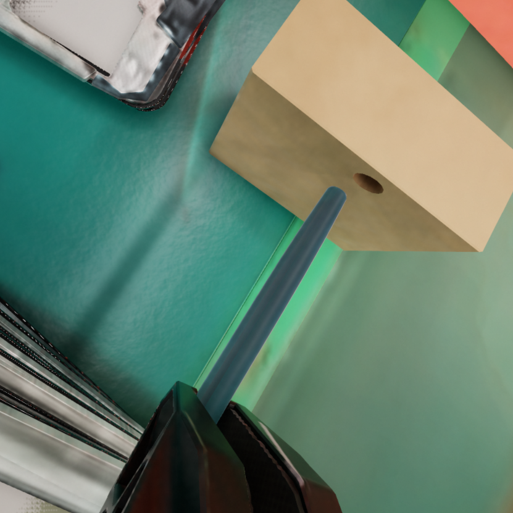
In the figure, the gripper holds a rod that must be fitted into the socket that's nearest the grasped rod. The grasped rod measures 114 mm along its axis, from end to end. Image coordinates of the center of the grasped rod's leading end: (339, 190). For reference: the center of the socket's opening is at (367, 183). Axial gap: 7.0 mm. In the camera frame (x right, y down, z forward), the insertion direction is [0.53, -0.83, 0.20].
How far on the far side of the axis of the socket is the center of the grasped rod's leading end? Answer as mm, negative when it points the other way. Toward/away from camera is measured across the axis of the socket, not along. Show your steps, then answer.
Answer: Leading end at (339, 190), socket at (367, 183)
Gap along the axis ≈ 7.0 mm
Pushed straight in, it lands at (353, 166)
Its miss has a component of 7.7 px closer to the camera
Scale that way ≈ 1.73 px/mm
Offset = 7.7 / 1.73 = 4.5 mm
Answer: -4.5

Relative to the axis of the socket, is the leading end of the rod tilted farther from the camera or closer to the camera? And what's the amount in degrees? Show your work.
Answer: If it were straight, the rod would be seen about 69° from end-on
It's seen about 69° from end-on
Its tail end leans 69 - 69 = 0°
Answer: 0°

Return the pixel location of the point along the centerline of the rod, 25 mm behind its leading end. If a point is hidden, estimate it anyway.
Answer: (284, 280)

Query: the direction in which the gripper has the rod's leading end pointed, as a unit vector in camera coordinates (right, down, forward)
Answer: [0.52, -0.83, 0.20]

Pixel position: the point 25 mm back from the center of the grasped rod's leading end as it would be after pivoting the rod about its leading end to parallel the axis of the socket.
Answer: (283, 280)
